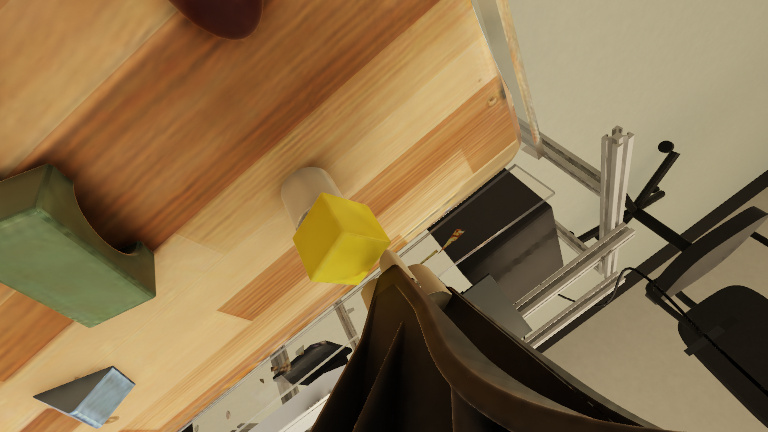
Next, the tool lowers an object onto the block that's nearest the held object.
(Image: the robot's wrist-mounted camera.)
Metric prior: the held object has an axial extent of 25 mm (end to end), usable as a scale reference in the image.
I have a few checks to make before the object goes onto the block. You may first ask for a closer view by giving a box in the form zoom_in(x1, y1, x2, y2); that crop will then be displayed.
zoom_in(260, 150, 480, 370)
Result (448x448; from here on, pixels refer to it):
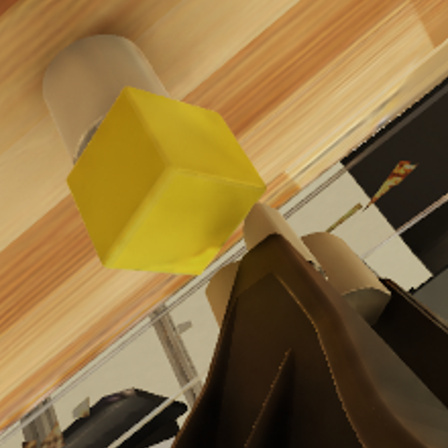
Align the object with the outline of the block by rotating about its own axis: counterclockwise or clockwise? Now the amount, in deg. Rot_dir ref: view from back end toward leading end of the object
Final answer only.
counterclockwise, 1.7°
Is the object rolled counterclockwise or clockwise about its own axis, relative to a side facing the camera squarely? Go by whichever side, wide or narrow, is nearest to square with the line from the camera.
counterclockwise
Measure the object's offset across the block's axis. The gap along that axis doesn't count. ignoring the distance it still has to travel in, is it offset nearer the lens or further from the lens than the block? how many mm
further from the lens, 10 mm
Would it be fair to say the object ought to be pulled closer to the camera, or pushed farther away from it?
pulled
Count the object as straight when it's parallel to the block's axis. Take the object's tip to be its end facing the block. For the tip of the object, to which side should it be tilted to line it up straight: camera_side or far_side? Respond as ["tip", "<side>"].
["tip", "camera_side"]
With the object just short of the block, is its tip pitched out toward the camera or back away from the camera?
Back away from the camera
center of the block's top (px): [188, 228]
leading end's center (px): [275, 266]
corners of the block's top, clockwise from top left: [173, 169], [270, 189], [201, 277], [102, 270]
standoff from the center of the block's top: 13 mm
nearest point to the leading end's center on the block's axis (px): [213, 274]
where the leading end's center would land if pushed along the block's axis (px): [248, 223]
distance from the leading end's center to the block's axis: 16 mm
